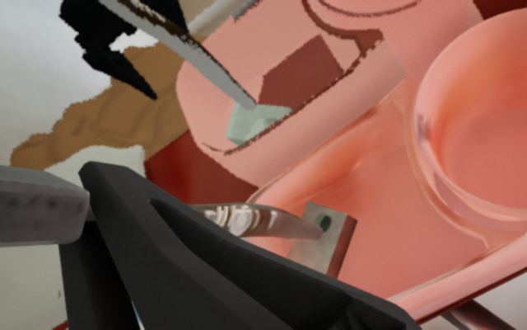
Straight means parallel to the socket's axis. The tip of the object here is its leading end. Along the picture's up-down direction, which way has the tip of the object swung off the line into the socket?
Upward
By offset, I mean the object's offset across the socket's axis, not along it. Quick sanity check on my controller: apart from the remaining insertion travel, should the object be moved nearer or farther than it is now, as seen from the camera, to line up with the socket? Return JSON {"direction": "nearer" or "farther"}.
{"direction": "farther"}
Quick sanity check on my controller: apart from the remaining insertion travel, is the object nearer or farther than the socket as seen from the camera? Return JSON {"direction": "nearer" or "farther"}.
{"direction": "nearer"}
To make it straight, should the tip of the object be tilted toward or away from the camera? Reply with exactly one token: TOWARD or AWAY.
TOWARD
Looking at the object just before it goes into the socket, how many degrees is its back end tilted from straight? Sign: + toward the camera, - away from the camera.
+3°
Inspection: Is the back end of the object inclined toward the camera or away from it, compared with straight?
The back end is inclined 3° toward the camera.
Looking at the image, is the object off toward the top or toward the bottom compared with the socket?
It's off toward the bottom of the image.
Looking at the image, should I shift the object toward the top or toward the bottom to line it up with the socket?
Shift it toward the top of the image.
